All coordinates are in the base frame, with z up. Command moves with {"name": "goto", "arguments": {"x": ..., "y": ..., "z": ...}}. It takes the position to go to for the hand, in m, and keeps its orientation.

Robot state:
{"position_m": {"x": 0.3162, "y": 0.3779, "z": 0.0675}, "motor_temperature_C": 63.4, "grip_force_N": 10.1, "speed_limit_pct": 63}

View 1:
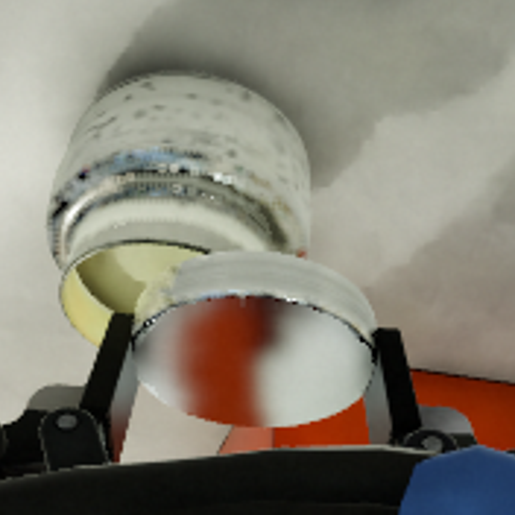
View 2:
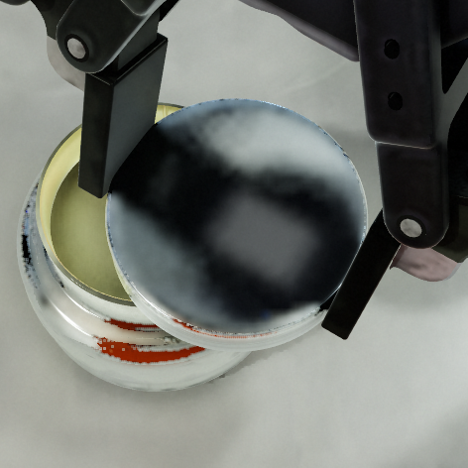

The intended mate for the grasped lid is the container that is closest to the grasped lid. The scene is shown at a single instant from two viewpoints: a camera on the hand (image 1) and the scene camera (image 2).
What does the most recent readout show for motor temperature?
63.4 C
